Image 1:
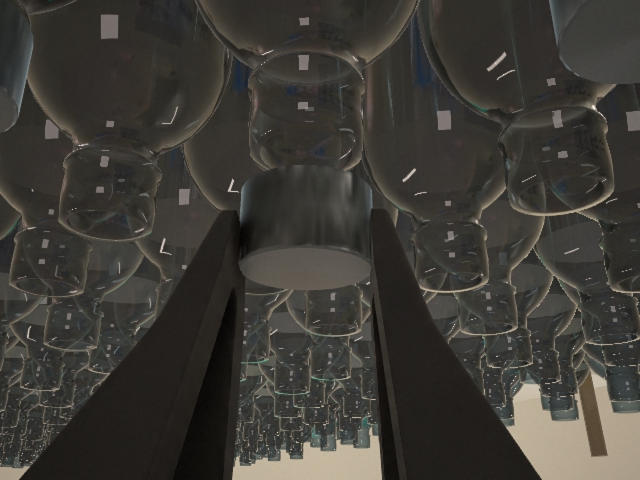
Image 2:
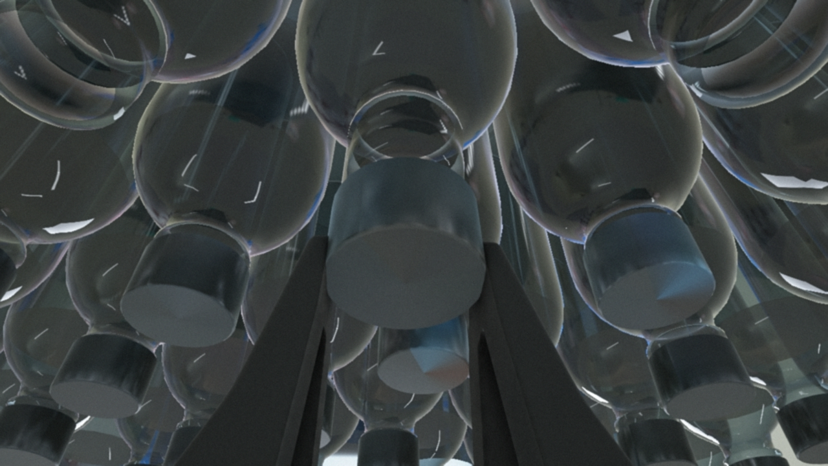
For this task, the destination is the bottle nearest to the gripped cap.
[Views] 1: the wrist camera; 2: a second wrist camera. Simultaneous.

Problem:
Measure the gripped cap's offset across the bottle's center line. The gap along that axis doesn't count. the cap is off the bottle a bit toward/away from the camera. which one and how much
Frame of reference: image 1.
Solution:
away, 1.8 mm
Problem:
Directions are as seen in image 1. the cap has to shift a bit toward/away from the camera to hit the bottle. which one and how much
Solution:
toward, 1.8 mm
